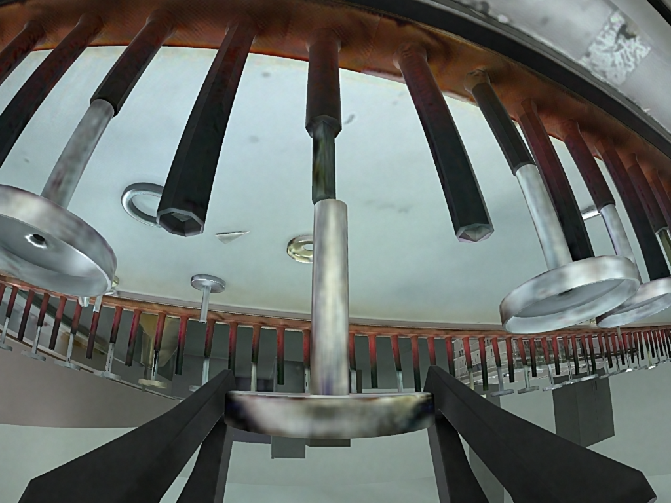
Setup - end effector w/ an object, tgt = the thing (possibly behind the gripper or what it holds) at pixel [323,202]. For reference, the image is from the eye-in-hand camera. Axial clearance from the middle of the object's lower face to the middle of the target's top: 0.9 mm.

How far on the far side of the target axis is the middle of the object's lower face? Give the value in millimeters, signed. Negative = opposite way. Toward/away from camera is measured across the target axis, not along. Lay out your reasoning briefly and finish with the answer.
Leading end at [330, 207], target at [323, 202]
Gap along the axis ≈ 0.9 mm
Pushed straight on, it lands at [330, 205]
Its miss has a component of 2.5 px away from the camera
Scale that way ≈ 1.57 px/mm
Offset = 2.5 / 1.57 = 1.6 mm
Answer: 1.6

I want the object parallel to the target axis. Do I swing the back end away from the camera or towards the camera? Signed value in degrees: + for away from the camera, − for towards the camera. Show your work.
If it were straight, the object would be seen about 55° from end-on
It's seen about 60° from end-on
Its back end leans 60 - 55 = 5° away from the camera, so its leading end points towards the camera
Answer: -5

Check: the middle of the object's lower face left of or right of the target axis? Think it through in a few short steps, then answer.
Leading end at [330, 207], target at [323, 202]
Gap along the axis ≈ 0.9 mm
Pushed straight on, it lands at [330, 205]
Its miss has a component of 7.0 px right
Scale that way ≈ 2.7 px/mm
Offset = 7.0 / 2.7 = 2.6 mm
Answer: right
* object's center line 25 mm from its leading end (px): [330, 271]
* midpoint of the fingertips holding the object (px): [329, 385]
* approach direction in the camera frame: [0.01, -0.88, 0.47]
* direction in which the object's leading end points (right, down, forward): [0.00, -0.92, 0.38]
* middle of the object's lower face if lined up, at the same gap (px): [323, 204]
